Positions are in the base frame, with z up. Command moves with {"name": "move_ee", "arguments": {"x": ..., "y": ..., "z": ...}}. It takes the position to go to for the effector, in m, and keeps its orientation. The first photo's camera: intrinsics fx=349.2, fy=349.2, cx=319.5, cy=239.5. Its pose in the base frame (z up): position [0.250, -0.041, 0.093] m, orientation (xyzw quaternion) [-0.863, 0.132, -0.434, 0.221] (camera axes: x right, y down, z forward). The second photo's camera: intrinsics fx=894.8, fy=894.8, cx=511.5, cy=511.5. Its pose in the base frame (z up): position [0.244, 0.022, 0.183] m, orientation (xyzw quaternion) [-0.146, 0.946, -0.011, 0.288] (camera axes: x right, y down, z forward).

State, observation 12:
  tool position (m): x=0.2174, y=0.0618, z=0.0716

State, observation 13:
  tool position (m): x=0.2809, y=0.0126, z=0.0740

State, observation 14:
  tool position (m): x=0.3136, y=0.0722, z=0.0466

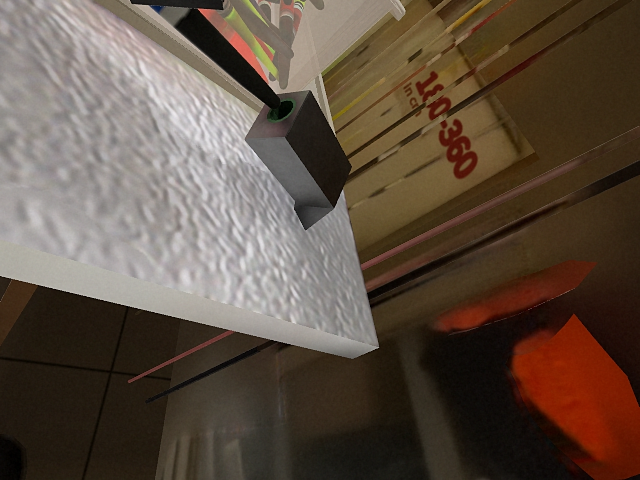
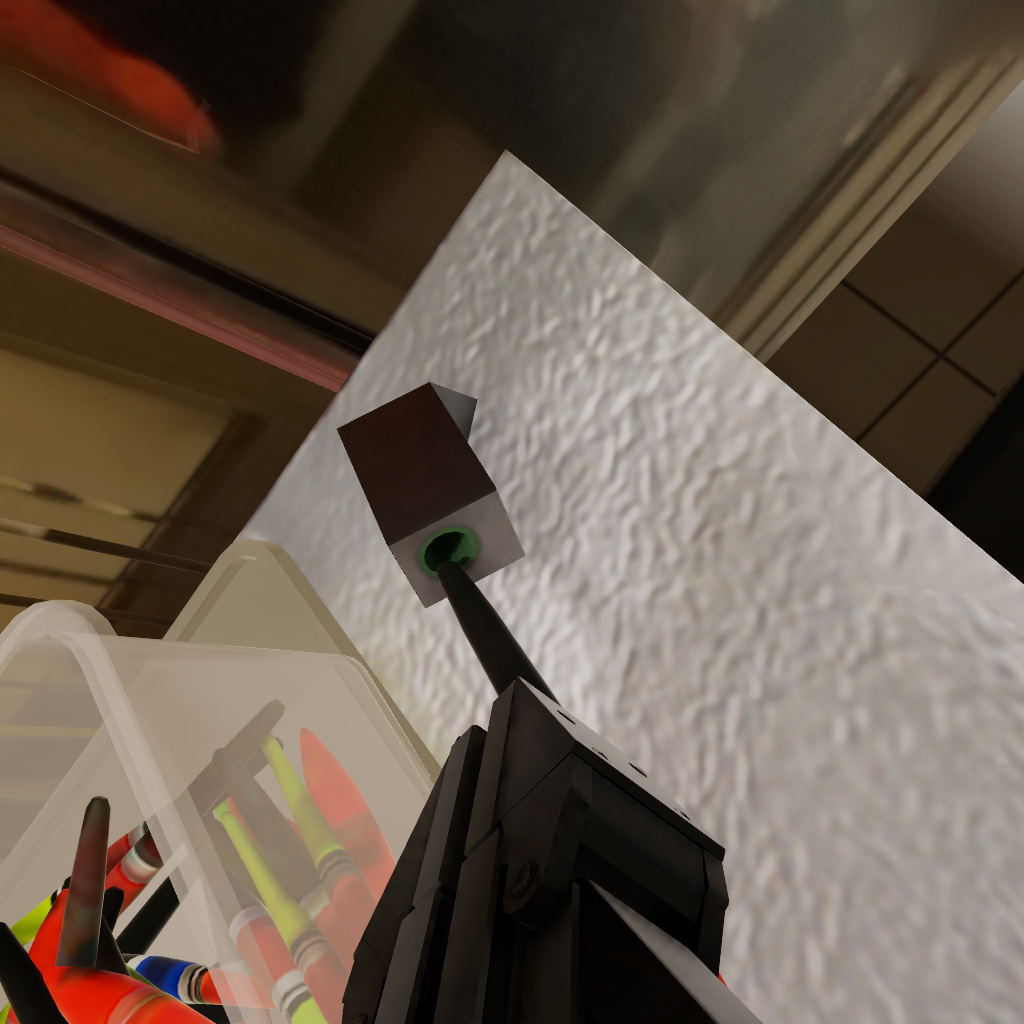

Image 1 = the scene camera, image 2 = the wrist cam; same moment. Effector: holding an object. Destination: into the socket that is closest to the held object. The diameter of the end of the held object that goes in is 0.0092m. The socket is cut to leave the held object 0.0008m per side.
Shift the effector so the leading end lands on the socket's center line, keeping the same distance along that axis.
{"name": "move_ee", "arguments": {"x": 0.3127, "y": 0.0696, "z": 0.0474}}
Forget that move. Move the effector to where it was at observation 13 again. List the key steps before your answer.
Now at x=0.3136, y=0.0722, z=0.0466
Move by x=-0.0327, y=-0.0596, z=0.0274
x: 0.3136 - 0.0327 = 0.2809
y: 0.0722 - 0.0596 = 0.0126
z: 0.0466 + 0.0274 = 0.0740
Answer: {"name": "move_ee", "arguments": {"x": 0.2809, "y": 0.0126, "z": 0.0740}}
